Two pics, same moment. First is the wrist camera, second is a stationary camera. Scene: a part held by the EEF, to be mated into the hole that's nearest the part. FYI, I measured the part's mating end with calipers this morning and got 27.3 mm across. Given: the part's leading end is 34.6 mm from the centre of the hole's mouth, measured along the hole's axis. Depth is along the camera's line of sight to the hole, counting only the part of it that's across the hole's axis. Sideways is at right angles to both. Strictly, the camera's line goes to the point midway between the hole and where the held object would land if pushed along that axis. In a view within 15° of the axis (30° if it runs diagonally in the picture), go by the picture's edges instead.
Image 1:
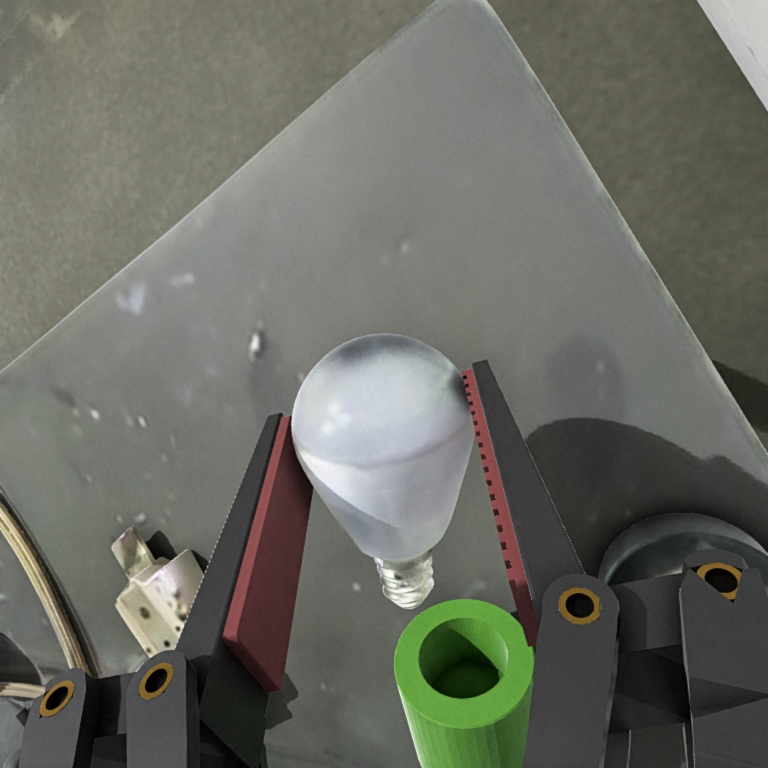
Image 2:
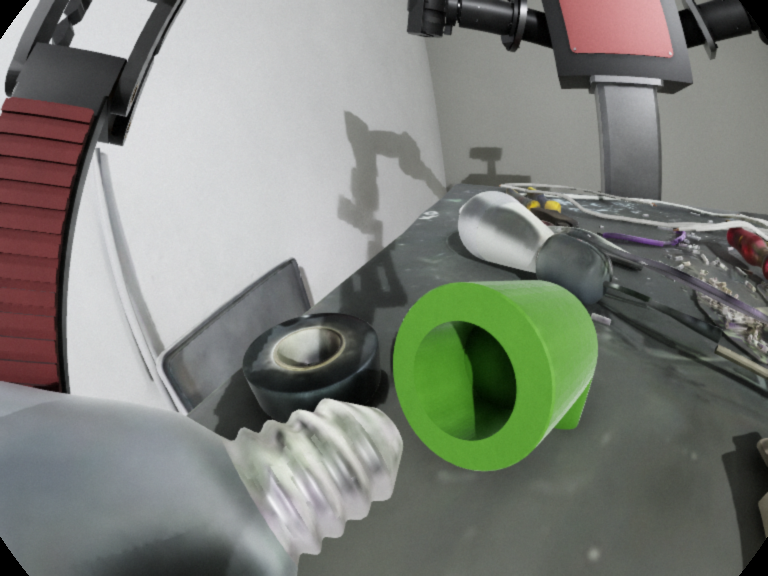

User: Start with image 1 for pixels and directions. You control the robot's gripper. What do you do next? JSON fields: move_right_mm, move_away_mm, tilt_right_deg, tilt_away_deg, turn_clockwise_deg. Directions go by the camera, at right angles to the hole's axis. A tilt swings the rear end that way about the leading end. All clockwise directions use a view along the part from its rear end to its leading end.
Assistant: {"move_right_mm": 13.3, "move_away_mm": 3.6, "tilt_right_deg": -3, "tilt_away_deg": -12, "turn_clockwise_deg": 0}

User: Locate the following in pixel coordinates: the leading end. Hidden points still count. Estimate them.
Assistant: (411, 603)

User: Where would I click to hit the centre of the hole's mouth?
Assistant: (462, 655)

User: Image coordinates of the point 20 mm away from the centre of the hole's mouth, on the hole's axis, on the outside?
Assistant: (455, 616)

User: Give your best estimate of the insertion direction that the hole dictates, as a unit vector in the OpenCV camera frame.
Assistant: [0.19, 0.88, 0.44]

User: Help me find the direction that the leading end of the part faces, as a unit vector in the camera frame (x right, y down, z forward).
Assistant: [0.15, 0.96, 0.24]

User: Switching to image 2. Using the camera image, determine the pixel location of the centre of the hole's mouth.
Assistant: (459, 382)

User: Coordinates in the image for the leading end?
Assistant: (389, 428)

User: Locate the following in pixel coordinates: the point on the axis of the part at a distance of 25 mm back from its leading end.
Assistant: (227, 513)

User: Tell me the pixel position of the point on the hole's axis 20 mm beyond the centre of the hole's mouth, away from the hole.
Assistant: (401, 406)

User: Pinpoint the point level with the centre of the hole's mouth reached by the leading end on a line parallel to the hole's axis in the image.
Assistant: (505, 373)

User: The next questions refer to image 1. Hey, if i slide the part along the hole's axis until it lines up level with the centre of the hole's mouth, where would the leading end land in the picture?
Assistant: (427, 672)
